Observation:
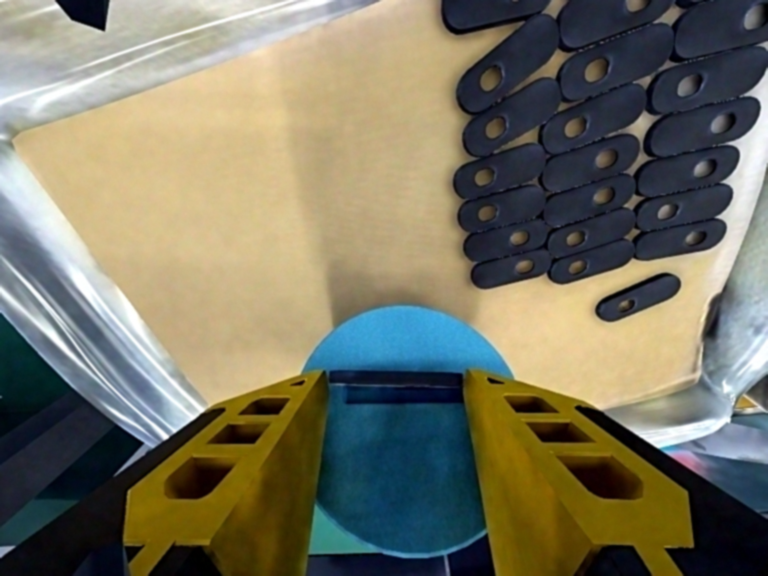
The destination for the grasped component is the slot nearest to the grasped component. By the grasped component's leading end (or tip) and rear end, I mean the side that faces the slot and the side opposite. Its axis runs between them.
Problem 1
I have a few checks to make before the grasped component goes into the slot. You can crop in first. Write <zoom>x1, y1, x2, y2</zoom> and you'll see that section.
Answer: <zoom>250, 180, 550, 480</zoom>
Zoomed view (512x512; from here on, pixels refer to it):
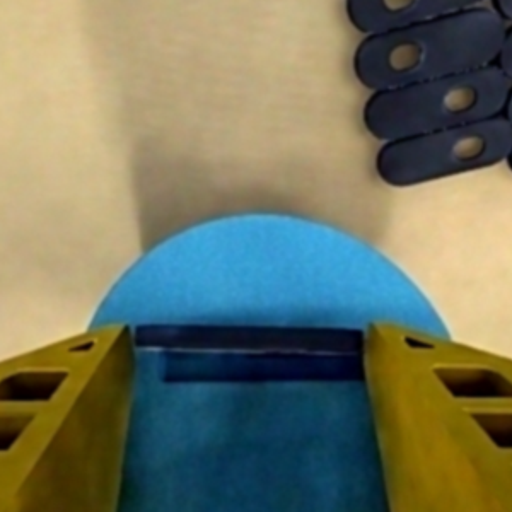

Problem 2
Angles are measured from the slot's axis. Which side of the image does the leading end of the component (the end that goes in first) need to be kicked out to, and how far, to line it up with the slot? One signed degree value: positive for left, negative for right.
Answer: -2°

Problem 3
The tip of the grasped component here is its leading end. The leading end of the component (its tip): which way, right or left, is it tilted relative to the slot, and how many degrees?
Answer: Left, 2°

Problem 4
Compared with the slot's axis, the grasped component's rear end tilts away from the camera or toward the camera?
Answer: toward

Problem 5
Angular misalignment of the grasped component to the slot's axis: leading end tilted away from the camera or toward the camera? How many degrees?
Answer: away, 21 deg

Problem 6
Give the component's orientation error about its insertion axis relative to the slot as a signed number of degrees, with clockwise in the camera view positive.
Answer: 2°

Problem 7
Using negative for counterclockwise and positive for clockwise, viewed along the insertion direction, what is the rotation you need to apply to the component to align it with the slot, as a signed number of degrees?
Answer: -2°

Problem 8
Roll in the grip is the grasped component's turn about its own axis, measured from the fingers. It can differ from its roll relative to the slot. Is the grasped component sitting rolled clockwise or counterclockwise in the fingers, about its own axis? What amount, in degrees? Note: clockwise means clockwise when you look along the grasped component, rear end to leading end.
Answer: clockwise, 1 deg

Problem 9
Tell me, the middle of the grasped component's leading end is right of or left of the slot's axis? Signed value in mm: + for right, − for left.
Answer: -4.7

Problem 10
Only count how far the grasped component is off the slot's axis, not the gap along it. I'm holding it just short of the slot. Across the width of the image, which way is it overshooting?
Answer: To the left.

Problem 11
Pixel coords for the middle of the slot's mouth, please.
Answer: (266, 360)

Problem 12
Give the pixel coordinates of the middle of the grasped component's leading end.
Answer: (247, 342)

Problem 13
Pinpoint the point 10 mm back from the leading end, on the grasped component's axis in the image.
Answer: (248, 340)

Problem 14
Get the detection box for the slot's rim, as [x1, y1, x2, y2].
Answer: [155, 339, 380, 382]

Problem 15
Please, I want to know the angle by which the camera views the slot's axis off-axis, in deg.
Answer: 22 deg

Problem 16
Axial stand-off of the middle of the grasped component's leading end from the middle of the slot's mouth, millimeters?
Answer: 9.9 mm

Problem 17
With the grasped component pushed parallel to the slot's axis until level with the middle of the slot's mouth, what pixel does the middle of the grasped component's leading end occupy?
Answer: (247, 359)

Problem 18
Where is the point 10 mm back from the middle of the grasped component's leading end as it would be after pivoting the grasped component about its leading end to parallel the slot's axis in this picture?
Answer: (247, 323)

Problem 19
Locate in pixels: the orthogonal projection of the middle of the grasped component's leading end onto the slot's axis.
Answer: (267, 343)

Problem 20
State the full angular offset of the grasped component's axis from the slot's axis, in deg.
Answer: 21 deg

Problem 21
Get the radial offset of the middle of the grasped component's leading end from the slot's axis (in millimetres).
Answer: 4.7 mm
